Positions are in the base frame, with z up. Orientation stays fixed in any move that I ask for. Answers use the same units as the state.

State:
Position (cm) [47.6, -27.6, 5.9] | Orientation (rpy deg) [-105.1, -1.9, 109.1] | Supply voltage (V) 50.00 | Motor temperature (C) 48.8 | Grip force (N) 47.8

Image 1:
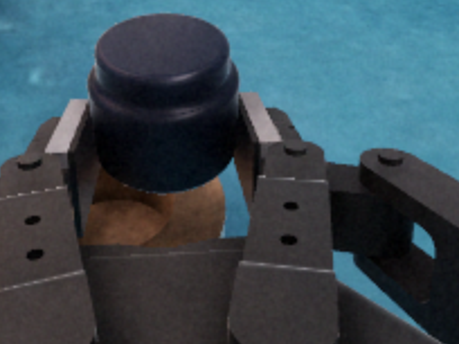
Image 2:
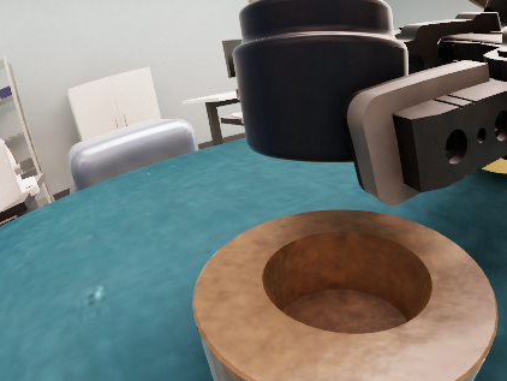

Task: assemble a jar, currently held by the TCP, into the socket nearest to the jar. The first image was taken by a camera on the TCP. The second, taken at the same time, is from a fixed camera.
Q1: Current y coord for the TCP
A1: -27.6

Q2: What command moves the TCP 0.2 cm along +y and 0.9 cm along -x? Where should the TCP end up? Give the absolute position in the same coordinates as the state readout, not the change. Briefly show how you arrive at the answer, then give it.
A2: Now at [47.6, -27.6, 5.9]
Move by [-0.9, 0.2, 0.0]
x: 47.6 - 0.9 = 46.7
y: -27.6 + 0.2 = -27.4
z: 5.9 + 0.0 = 5.9
Final answer: [46.7, -27.4, 5.9]
